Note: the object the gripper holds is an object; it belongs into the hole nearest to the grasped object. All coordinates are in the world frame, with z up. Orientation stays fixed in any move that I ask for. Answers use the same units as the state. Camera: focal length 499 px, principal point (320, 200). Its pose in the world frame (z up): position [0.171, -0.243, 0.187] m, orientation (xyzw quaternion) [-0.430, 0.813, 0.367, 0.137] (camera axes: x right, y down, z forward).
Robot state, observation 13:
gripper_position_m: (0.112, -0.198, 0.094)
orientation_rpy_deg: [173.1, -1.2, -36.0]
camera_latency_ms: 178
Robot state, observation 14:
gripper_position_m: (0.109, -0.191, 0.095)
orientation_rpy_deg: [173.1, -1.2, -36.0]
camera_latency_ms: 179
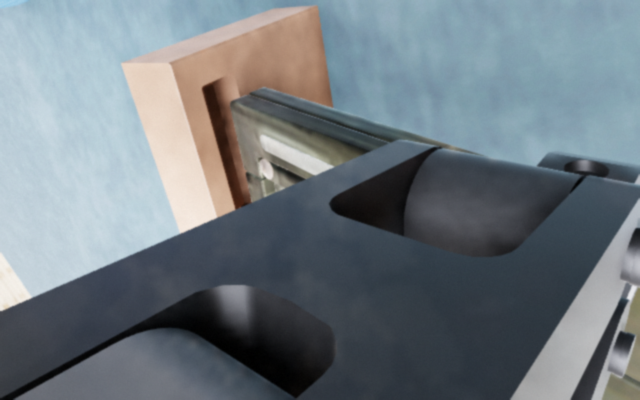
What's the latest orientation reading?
[173.1, -1.2, -36.0]
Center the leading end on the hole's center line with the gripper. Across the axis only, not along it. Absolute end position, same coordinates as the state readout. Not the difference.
(0.114, -0.194, 0.101)
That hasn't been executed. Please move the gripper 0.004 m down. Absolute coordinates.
(0.109, -0.191, 0.091)
